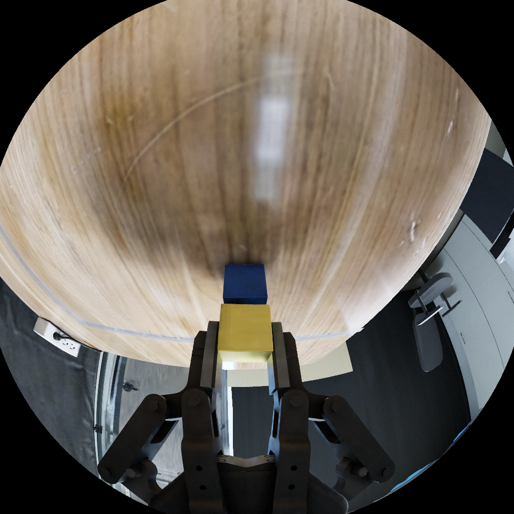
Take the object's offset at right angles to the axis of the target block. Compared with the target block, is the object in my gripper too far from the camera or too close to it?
It's too close to the camera.

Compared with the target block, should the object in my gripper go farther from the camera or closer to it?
It should go farther from the camera.

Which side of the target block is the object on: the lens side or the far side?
the lens side
